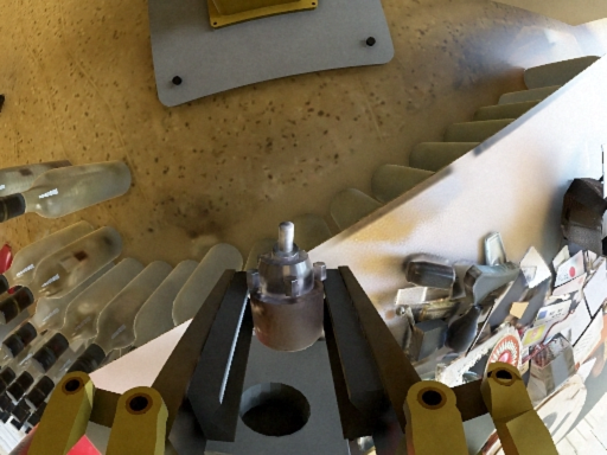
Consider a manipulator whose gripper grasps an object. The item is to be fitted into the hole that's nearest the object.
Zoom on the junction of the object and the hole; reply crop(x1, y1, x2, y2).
crop(110, 155, 410, 455)
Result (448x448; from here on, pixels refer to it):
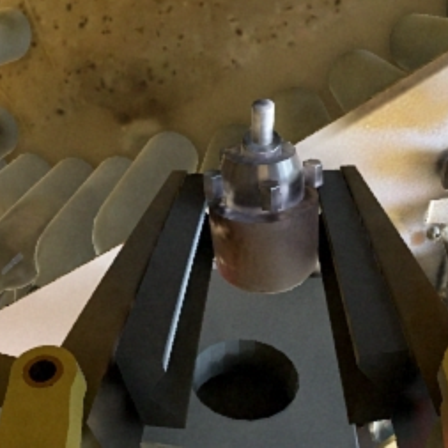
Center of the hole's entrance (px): (244, 376)
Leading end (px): (267, 264)
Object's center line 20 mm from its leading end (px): (263, 204)
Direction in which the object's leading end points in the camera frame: [0.03, 0.96, 0.28]
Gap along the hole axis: 38.3 mm
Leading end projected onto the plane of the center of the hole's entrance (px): (257, 351)
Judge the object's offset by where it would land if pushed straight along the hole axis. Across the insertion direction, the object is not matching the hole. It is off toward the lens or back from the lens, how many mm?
Back from the lens, 11.8 mm.
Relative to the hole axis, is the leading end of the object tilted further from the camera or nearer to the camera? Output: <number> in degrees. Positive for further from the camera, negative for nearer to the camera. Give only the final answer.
1
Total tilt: 8 deg
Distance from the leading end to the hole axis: 12.2 mm
